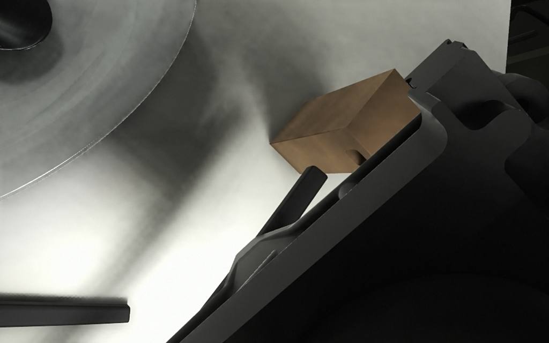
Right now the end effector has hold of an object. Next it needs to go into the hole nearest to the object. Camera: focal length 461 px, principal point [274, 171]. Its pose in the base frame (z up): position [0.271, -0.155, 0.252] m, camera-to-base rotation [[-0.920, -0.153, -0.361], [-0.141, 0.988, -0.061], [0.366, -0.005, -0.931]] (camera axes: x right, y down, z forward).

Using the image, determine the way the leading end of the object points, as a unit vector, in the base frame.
[-0.51, -0.86, -0.02]
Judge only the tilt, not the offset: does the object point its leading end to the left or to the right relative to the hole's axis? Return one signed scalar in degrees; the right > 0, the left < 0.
-3
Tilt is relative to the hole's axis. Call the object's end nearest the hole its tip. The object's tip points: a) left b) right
a
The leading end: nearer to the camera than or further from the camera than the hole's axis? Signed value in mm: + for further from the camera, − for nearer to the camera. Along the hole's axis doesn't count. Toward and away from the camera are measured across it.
+1.5
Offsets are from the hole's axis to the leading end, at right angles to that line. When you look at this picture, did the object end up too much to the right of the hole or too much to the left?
left
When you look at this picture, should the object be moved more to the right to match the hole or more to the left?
right
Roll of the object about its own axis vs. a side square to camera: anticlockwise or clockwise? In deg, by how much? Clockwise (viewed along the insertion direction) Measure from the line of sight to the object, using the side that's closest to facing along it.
14° clockwise
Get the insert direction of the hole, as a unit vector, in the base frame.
[-0.55, -0.83, 0.00]
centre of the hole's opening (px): [357, 157]
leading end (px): [318, 171]
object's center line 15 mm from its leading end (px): [298, 198]
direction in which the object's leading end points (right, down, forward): [0.58, -0.77, 0.26]
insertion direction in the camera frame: [0.63, -0.74, 0.25]
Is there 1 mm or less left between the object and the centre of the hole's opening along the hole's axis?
no
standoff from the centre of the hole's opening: 15.6 mm
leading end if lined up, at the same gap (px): [336, 184]
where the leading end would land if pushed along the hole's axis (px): [339, 145]
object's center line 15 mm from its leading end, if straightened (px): [296, 197]
